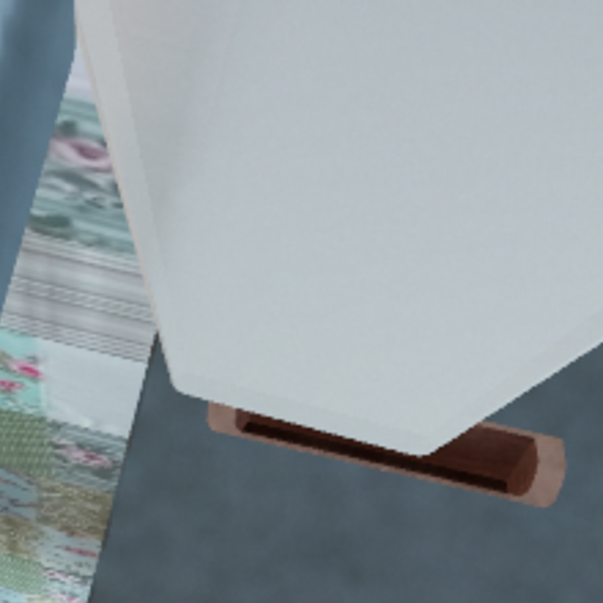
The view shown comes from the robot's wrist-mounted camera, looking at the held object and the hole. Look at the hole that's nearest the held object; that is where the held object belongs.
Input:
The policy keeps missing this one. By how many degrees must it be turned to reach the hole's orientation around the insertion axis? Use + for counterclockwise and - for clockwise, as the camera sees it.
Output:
2°
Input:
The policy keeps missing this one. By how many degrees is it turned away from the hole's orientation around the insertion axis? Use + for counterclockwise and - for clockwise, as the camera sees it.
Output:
-2°
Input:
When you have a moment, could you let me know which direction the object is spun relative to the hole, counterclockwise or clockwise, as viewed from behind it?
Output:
Clockwise
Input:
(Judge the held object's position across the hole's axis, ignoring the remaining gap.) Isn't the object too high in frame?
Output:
Yes
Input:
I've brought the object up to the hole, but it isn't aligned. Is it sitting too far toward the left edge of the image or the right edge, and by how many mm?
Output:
The left edge, 9.7 mm
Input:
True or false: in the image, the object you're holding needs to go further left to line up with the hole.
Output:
False
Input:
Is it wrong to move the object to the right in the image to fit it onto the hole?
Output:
No
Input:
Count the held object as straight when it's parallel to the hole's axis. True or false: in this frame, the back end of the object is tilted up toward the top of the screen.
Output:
False
